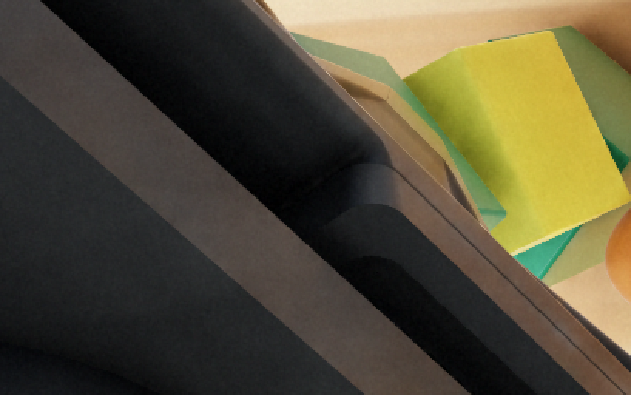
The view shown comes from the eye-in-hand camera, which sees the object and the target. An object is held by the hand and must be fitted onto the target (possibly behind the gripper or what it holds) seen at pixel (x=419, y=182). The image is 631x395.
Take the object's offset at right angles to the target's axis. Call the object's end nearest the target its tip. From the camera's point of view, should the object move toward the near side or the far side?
Toward the near side.

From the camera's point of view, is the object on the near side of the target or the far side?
The far side.

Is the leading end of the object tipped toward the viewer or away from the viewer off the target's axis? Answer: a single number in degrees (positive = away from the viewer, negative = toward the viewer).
9

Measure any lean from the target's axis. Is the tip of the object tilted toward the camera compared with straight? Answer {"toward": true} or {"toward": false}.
{"toward": false}

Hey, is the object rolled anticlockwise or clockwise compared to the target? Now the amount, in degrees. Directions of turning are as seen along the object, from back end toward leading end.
18 degrees anticlockwise

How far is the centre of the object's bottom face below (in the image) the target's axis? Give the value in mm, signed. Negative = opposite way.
0.6

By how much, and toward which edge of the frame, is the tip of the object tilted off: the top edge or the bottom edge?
10° toward the bottom edge

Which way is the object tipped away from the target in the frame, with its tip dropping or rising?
dropping
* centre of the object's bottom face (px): (373, 201)
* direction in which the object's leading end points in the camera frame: [0.48, 0.10, 0.87]
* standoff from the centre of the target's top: 4.9 mm
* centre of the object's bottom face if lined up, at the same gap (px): (401, 188)
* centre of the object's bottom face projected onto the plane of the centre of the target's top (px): (392, 195)
